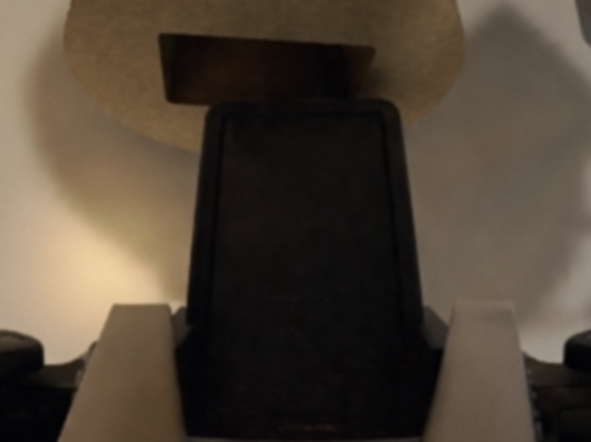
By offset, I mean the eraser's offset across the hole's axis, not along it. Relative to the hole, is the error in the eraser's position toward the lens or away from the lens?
Away from the lens

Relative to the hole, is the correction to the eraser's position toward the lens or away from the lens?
Toward the lens

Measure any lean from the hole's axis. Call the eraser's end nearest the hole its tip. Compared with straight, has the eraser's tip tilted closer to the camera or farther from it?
Farther from the camera.

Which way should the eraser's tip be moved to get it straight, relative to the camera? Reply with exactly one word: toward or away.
toward

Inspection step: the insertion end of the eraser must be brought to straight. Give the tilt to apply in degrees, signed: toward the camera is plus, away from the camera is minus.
6.4°

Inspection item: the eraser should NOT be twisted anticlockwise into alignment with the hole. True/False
True

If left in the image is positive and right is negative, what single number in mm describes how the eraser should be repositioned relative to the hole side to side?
+11 mm
